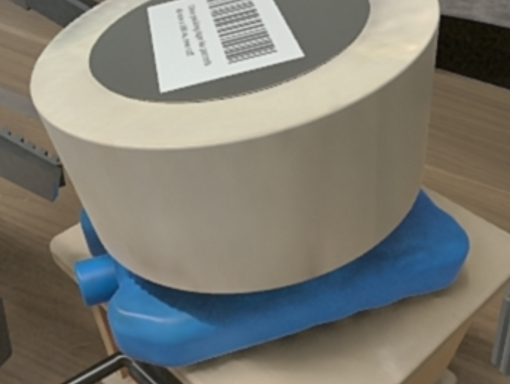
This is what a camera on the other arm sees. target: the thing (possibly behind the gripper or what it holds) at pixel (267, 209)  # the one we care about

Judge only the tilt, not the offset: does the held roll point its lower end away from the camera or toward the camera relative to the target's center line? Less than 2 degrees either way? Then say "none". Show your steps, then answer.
Lower end at [251, 172]
30 mm back along its center line: [236, 89]
If it were straight, that would be at [252, 91]
The difference has a component of 2.4 px away from the camera
At about 1.75 px/mm, that's 2.4 / 1.75 = 1.4 mm
Its back end leans asin(1.4 / 30) = 3° that way, so its lower end points toward the camera
=> Toward
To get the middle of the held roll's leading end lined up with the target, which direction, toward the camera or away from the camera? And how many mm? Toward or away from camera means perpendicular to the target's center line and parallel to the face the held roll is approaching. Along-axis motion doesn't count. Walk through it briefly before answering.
Lower end at [251, 172], target at [267, 209]
Gap along the axis ≈ 15.1 mm
Pushed straight on, it lands at [251, 206]
Its miss has a component of 3.5 px away from the camera
Scale that way ≈ 1.77 px/mm
Offset = 3.5 / 1.77 = 2.0 mm
=> Toward, 2.0 mm
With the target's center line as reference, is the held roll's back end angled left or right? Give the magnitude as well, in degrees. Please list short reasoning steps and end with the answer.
Lower end at [251, 172]
30 mm back along its center line: [236, 89]
If it were straight, that would be at [252, 91]
The difference has a component of 16.2 px left
At about 3.2 px/mm, that's 16.2 / 3.2 = 5.1 mm
Its back end leans asin(5.1 / 30) = 10° that way, so its lower end points right
=> Left, 10 degrees
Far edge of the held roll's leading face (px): [256, 88]
